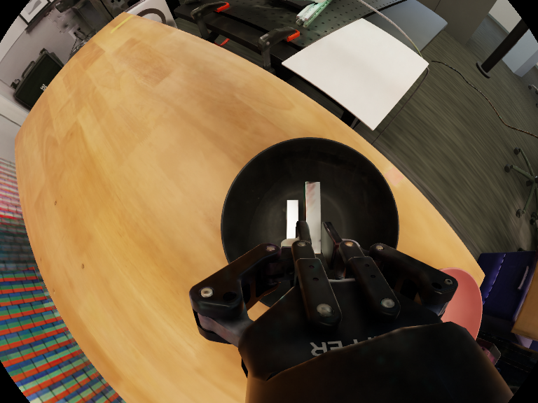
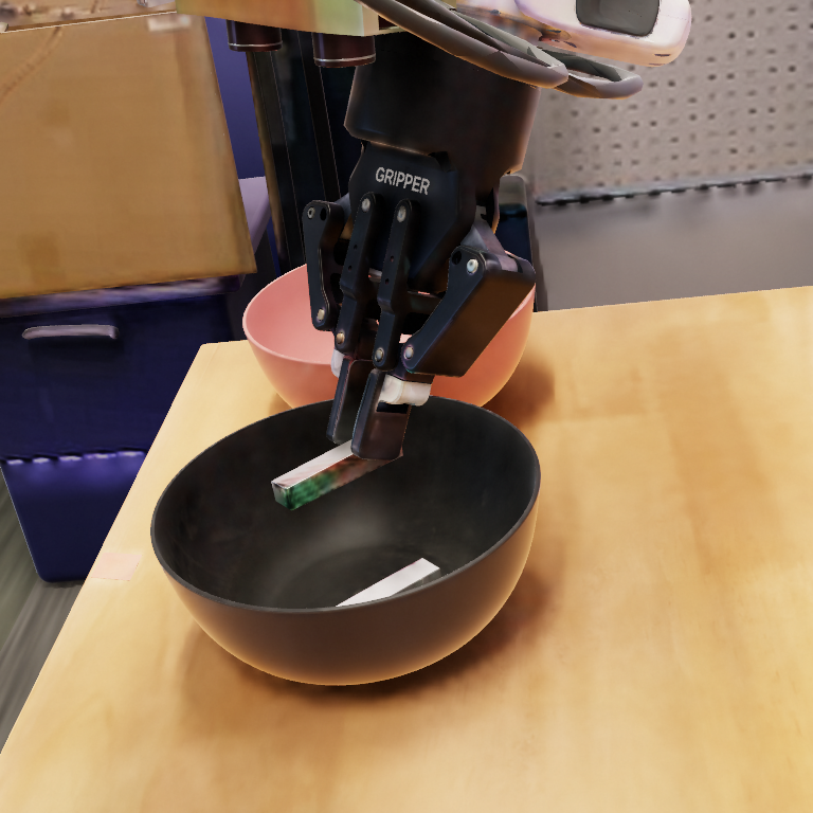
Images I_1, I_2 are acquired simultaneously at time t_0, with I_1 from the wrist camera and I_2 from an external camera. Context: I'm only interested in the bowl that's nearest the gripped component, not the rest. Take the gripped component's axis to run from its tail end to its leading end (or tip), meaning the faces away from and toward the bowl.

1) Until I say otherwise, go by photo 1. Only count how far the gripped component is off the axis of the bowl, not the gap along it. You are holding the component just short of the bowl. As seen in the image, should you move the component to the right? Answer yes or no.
Yes
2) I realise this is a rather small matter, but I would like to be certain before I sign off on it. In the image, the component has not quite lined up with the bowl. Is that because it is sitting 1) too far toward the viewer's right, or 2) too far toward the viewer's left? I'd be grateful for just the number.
2
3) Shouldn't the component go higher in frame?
No
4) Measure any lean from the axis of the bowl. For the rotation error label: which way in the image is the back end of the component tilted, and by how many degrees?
Right, 2°
